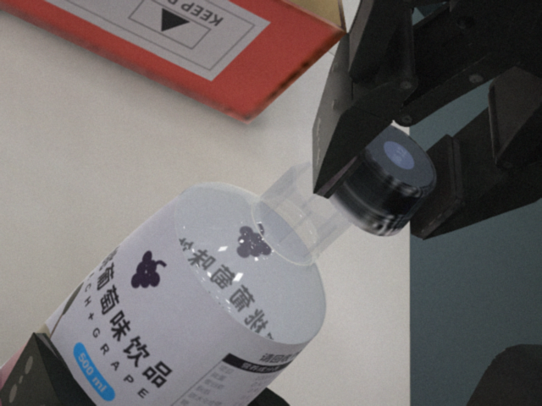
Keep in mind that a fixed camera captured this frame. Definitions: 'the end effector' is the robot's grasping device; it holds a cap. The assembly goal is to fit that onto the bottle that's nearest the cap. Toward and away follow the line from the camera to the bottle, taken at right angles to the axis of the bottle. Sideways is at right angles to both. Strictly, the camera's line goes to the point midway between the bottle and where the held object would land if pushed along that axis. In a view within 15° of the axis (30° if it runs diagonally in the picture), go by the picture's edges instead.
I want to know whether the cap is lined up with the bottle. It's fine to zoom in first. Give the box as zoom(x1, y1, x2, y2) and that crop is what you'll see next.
zoom(200, 110, 400, 310)
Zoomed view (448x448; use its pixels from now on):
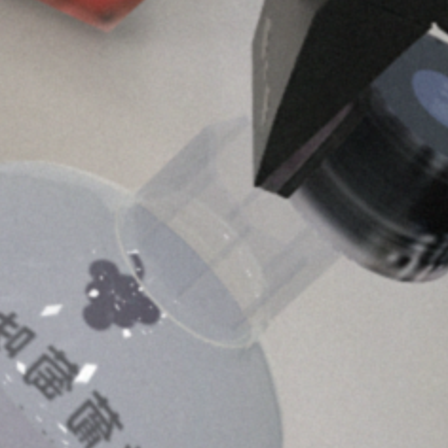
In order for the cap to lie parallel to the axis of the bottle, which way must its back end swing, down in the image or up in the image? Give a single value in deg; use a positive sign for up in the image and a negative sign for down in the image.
-5
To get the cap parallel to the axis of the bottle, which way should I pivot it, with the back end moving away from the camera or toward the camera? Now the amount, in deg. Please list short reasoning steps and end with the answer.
If it were straight, the cap would be seen about 61° from end-on
It's seen about 59° from end-on
Its back end leans 61 - 59 = 2° toward the camera, so its leading end points away from the camera
Answer: 2 deg away
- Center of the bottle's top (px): [277, 188]
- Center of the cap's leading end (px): [362, 196]
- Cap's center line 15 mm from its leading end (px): [425, 126]
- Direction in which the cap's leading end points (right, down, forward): [-0.55, 0.64, 0.53]
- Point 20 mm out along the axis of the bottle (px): [369, 103]
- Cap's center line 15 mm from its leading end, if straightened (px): [433, 133]
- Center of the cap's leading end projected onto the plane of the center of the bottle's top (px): [319, 236]
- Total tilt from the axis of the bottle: 5 deg
